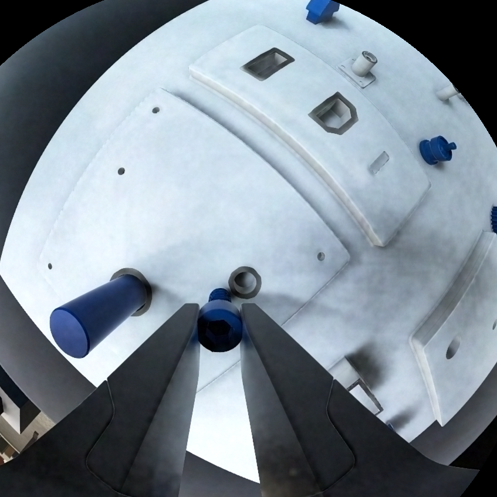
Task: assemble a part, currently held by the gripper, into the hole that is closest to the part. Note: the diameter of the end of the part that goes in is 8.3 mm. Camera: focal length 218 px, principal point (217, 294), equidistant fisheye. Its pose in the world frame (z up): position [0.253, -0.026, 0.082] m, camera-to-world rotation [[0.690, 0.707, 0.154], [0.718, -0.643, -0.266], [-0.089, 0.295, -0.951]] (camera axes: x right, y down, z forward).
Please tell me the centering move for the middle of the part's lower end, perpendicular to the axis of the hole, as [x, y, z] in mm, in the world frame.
[2.5, 10.7, 0.0]
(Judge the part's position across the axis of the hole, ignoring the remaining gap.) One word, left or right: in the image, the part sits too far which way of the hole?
left
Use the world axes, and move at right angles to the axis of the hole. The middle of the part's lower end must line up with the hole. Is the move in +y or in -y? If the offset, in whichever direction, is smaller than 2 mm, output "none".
+y
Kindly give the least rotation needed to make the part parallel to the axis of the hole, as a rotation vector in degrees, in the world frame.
[3, -3, 0]
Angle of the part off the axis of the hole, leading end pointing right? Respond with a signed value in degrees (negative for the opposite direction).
-4
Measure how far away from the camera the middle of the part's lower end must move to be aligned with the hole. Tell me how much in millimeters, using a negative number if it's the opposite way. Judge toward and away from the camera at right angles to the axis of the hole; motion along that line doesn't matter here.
-6
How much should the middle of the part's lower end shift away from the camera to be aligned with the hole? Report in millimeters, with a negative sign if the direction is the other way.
-6
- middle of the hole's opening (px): (245, 283)
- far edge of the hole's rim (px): (244, 294)
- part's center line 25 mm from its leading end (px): (219, 326)
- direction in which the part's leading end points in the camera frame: [0.01, -0.30, 0.95]
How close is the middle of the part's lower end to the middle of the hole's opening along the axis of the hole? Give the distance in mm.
Unclear when looking along the axis: about 0 to 6 mm. A side view would settle it.
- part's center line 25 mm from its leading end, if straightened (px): (212, 326)
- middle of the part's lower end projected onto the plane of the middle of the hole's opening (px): (220, 296)
